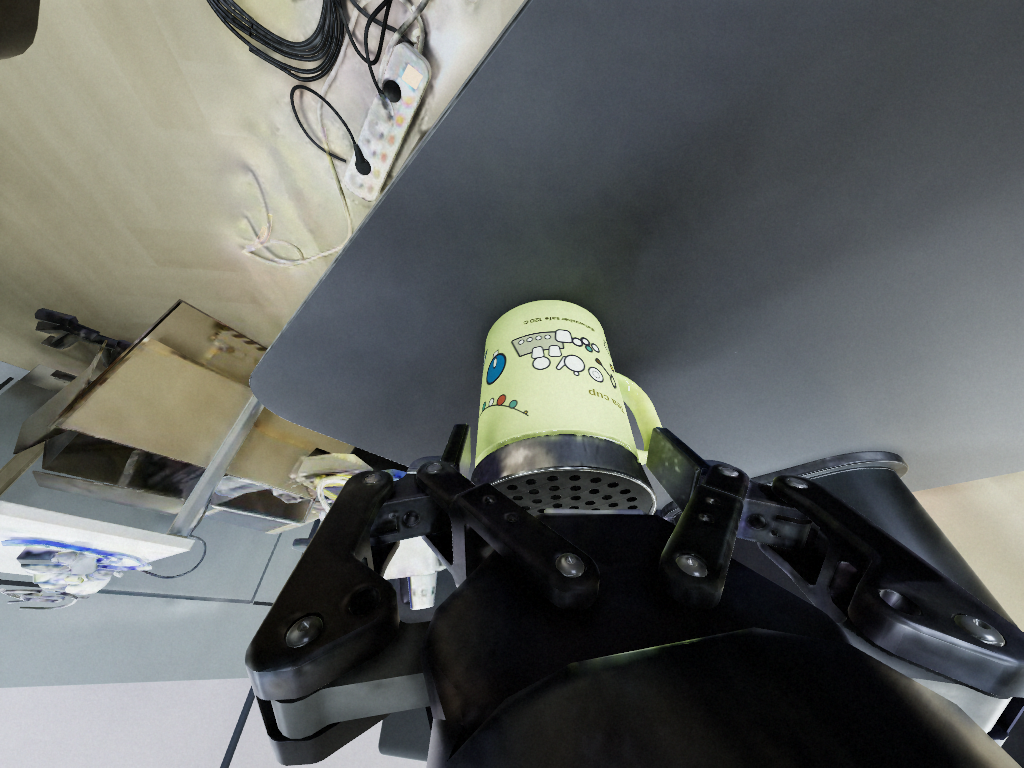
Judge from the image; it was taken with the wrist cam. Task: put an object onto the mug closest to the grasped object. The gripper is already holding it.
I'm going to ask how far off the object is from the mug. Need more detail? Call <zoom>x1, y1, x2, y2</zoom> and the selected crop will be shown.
<zoom>370, 290, 690, 610</zoom>
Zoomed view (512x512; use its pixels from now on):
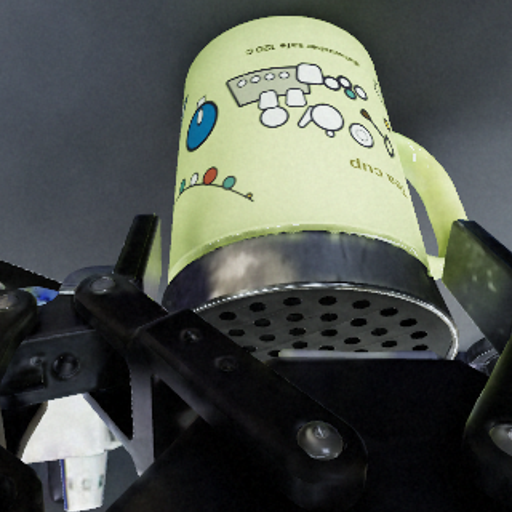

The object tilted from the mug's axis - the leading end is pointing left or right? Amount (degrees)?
left, 1°

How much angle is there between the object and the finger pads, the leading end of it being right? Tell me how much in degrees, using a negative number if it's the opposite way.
0

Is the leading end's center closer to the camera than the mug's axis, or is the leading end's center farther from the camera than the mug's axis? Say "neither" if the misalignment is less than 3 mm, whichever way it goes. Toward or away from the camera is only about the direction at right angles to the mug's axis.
closer

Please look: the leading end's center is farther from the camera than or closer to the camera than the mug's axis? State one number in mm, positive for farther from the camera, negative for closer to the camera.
-4

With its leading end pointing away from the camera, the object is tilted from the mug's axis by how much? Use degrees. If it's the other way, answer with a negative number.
+5

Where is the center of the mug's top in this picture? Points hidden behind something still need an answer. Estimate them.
[297, 292]

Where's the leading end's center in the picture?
[296, 306]

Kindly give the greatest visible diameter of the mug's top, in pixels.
264 px

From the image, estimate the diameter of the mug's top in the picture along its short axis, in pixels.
113 px

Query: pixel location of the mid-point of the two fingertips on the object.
[296, 227]

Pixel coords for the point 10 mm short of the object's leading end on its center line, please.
[299, 336]

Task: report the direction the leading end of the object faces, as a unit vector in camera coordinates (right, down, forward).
[-0.01, -0.72, 0.70]

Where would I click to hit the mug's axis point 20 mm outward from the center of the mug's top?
[303, 353]

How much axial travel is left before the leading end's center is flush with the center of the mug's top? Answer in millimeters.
6 mm

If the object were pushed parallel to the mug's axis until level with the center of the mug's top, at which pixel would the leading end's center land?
[294, 287]

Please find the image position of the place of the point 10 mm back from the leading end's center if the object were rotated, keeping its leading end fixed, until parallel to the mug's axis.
[299, 337]

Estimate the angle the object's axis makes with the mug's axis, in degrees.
5°
